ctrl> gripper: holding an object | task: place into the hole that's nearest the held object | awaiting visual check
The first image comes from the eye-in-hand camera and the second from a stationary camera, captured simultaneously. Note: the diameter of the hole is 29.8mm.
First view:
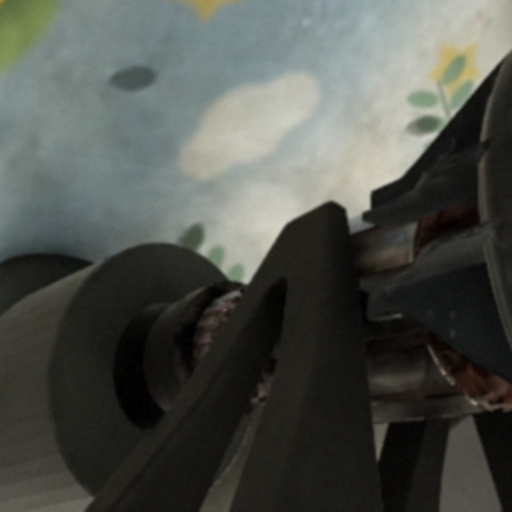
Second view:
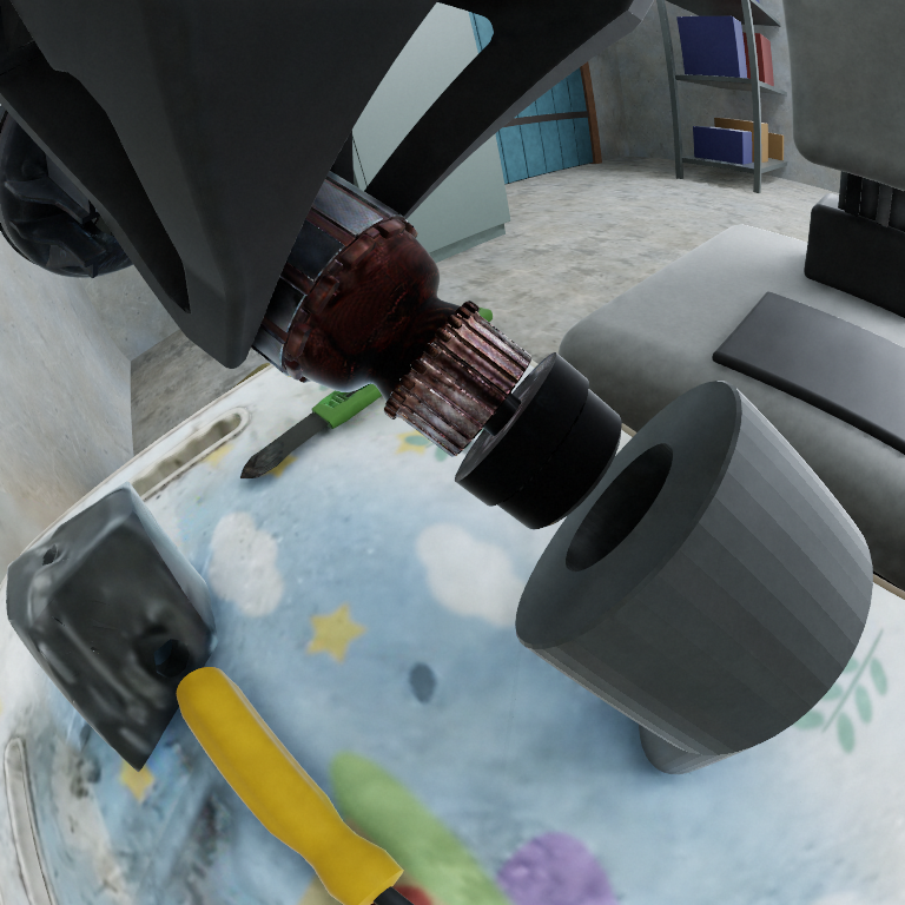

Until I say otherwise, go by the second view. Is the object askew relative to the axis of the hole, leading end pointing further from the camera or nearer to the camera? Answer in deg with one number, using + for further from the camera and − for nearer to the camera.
9
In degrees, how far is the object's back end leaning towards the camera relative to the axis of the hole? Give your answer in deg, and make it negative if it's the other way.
9
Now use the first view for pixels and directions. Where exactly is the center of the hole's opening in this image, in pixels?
(167, 366)
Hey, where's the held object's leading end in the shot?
(192, 356)
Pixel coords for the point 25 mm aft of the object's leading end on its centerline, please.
(250, 342)
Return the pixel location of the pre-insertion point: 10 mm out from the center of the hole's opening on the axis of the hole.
(192, 357)
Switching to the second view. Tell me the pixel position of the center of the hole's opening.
(617, 506)
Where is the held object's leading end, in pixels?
(575, 473)
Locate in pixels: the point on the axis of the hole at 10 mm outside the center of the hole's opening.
(577, 472)
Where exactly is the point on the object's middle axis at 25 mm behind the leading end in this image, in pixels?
(468, 387)
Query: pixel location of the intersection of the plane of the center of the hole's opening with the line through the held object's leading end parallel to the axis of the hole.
(616, 507)
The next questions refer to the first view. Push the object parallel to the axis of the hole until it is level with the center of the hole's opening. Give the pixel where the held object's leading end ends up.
(166, 364)
